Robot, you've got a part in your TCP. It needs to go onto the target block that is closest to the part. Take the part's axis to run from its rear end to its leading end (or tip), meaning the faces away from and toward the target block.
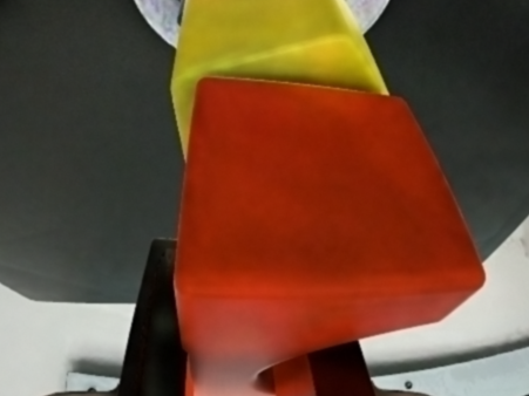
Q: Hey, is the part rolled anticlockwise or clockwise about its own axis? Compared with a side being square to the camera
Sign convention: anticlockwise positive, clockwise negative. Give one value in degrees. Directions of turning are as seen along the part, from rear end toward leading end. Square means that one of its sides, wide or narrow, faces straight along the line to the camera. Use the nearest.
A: -13

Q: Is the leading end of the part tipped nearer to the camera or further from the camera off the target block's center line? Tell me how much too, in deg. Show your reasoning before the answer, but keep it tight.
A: If it were straight, the part would be seen about 62° from end-on
It's seen about 54° from end-on
Its rear end leans 62 - 54 = 8° nearer to the camera, so its leading end points further from the camera
Answer: 8° further

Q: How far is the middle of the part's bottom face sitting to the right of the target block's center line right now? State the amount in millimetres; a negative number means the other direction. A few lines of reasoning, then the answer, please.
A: Leading end at (272, 219), target block at (288, 138)
Gap along the axis ≈ 7.0 mm
Pushed straight on, it lands at (270, 188)
Its miss has a component of 22.0 px to the left
Scale that way ≈ 5.53 px/mm
Offset = 22.0 / 5.53 = 4.0 mm
Answer: -4.0

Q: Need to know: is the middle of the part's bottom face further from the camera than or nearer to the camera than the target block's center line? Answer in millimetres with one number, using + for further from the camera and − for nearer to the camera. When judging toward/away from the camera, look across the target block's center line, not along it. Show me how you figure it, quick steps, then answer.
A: Leading end at (272, 219), target block at (288, 138)
Gap along the axis ≈ 7.0 mm
Pushed straight on, it lands at (270, 188)
Its miss has a component of 47.6 px further from the camera
Scale that way ≈ 3.29 px/mm
Offset = 47.6 / 3.29 = 14.5 mm
Answer: 14.5
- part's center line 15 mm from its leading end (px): (278, 292)
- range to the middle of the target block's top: 6.2 cm
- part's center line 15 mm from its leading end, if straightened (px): (277, 296)
